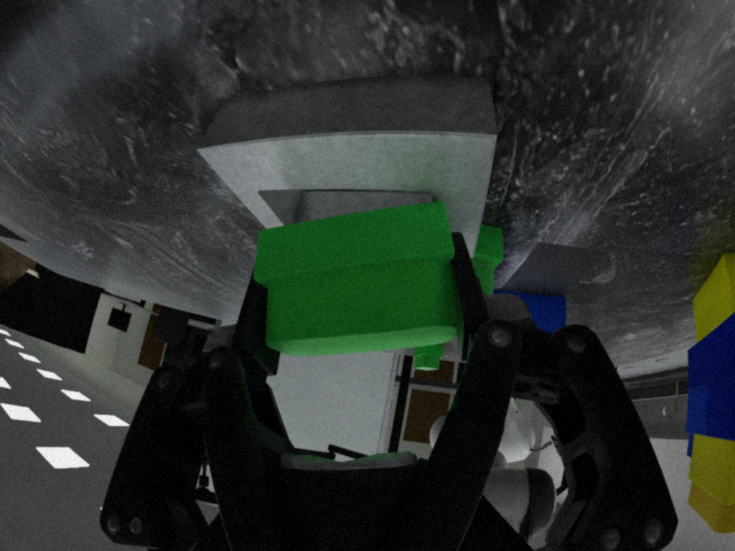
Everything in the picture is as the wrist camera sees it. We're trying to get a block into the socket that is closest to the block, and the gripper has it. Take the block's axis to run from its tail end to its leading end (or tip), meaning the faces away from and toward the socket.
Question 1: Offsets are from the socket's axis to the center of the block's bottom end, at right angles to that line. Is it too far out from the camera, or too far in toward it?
Too far in toward the camera, 2 mm.
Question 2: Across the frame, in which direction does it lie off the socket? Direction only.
right
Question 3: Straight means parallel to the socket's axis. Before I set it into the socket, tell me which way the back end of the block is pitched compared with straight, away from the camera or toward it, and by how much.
Toward the camera by 6°
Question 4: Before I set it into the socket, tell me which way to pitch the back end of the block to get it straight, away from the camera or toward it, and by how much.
Away from the camera by 6°
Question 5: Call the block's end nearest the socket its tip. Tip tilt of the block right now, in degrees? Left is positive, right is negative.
+12°
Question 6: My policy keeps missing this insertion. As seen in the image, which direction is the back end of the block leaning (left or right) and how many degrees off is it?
Right, 12 degrees
